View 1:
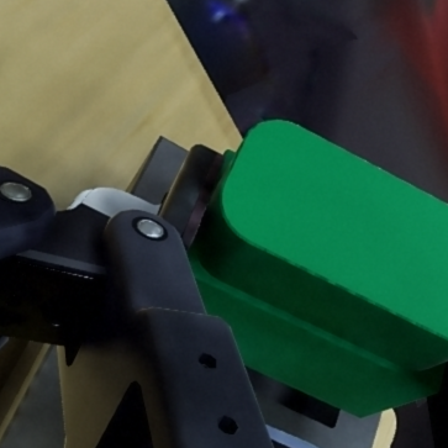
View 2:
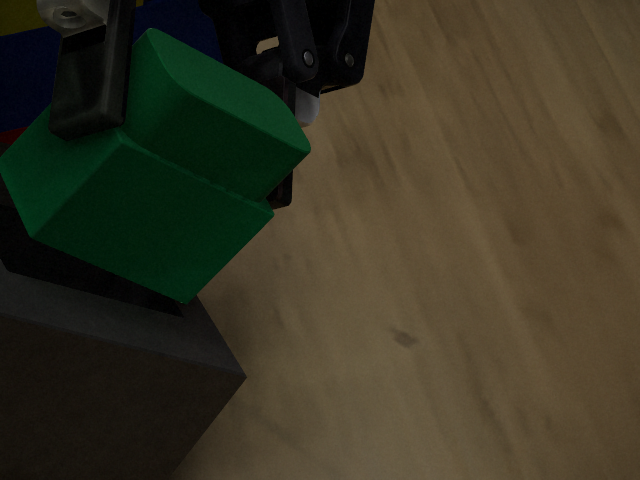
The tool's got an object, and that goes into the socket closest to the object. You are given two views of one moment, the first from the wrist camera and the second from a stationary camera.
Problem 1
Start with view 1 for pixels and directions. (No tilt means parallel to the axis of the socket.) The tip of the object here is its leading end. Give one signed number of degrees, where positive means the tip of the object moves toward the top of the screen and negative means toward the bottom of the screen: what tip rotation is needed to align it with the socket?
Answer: 7.2

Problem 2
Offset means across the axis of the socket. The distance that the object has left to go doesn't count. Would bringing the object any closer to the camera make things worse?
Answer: No

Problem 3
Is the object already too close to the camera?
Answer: No

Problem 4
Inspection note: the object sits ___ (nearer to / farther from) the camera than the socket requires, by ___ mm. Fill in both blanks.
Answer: Farther from, 2 mm

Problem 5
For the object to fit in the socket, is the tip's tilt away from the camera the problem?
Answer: Yes
